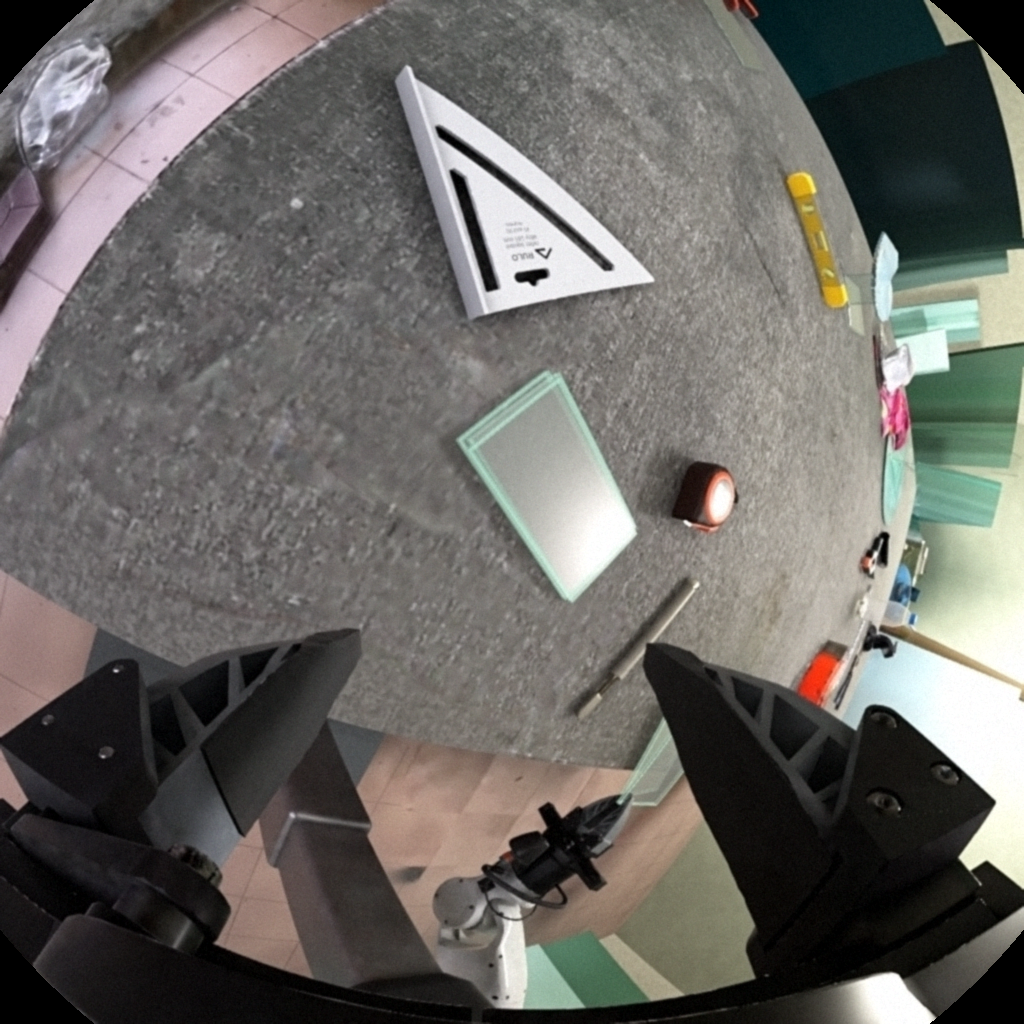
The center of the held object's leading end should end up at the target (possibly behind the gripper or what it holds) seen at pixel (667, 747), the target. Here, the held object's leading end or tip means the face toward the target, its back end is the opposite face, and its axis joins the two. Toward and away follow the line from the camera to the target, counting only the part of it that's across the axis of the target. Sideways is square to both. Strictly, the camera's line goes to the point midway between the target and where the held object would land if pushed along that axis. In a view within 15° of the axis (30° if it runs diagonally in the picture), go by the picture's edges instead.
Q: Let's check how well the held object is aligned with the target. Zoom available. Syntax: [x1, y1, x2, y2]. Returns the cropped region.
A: [580, 670, 770, 860]
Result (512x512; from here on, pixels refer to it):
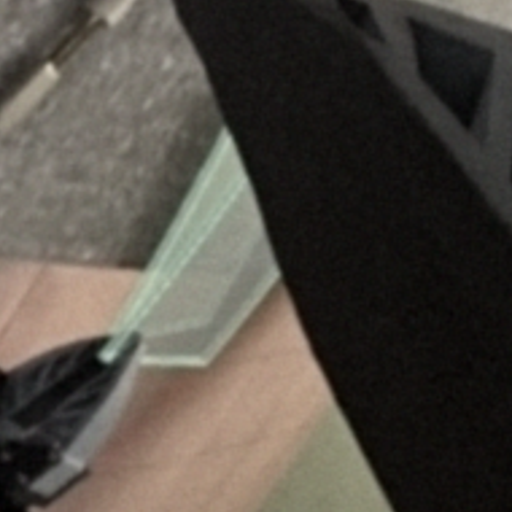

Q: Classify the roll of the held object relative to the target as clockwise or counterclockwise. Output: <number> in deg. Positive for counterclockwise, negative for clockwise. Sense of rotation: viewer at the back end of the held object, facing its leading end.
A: -3

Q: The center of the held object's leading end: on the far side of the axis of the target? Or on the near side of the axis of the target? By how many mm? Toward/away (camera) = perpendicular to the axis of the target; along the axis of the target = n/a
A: Hard to tell from this view: probably between 11.0 mm to the near side and 3.0 mm to the far side. A closer look or another angle would help.

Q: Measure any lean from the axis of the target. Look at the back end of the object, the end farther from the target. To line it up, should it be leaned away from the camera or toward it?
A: Away

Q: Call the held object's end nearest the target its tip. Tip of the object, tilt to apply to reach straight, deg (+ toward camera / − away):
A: 5°

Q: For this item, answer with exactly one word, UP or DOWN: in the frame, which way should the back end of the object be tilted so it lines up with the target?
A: UP

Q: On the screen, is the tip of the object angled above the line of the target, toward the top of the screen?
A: Yes
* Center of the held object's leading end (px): (245, 241)
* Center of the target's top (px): (234, 209)
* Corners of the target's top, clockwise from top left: (265, 64), (344, 75), (205, 328), (111, 344)
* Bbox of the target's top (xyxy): [111, 64, 344, 344]
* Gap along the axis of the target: 17.6 mm
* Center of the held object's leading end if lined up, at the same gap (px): (261, 226)
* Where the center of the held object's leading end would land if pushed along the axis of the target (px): (218, 224)
